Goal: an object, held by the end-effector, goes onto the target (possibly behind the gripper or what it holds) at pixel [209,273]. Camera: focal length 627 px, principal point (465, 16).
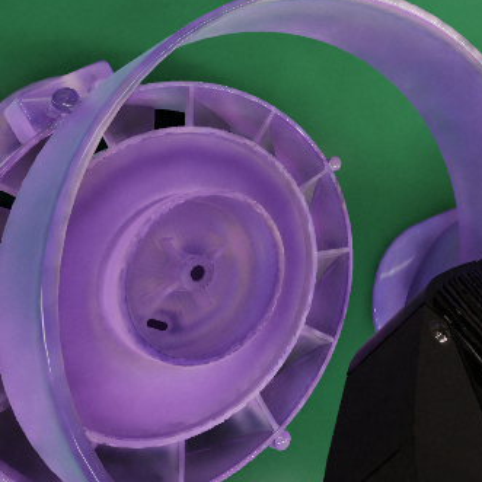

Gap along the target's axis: 34.9 mm
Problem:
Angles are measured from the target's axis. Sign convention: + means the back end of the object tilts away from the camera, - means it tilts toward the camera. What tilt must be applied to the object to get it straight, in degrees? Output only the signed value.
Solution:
+5
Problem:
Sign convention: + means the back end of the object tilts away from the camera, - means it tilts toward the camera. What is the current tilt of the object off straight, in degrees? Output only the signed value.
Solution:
-5
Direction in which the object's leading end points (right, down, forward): [-0.60, 0.30, 0.74]
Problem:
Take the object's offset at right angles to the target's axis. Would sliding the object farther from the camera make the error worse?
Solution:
Yes
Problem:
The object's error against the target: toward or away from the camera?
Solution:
Away
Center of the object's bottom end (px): (280, 244)
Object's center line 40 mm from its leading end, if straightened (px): (361, 240)
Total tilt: 5 deg
